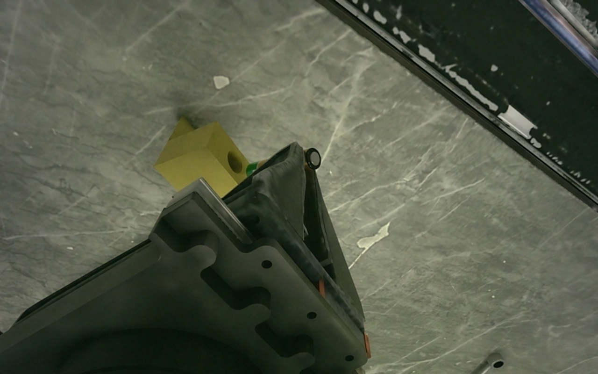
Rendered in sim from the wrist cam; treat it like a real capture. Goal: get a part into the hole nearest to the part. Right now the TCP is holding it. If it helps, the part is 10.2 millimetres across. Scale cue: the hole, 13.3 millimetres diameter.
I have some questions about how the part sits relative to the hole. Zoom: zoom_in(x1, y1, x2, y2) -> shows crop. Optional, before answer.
zoom_in(190, 120, 290, 220)
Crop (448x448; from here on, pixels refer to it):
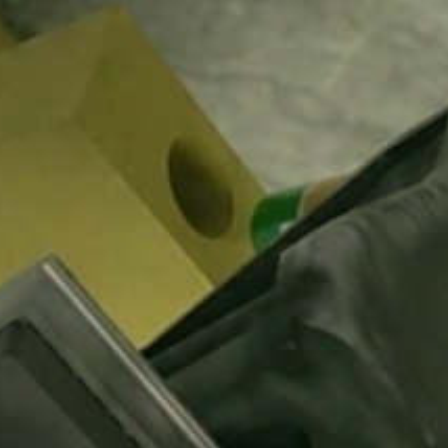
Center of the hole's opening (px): (201, 187)
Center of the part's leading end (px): (274, 235)
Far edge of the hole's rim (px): (228, 179)
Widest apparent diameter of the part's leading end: 85 px
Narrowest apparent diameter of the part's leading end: 63 px
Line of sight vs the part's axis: 42 degrees
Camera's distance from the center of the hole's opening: 20.6 cm
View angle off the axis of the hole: 59 degrees
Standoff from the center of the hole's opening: 0.008 m
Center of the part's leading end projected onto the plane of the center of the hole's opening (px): (221, 253)
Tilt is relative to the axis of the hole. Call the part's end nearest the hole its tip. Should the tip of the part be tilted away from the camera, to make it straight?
No
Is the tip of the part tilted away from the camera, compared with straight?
Yes
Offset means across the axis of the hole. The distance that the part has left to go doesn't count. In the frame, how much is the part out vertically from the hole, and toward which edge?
8 mm, toward the bottom edge
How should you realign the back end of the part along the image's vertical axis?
Tilt it up
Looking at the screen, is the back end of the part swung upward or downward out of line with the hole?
downward
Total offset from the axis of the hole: 0.008 m
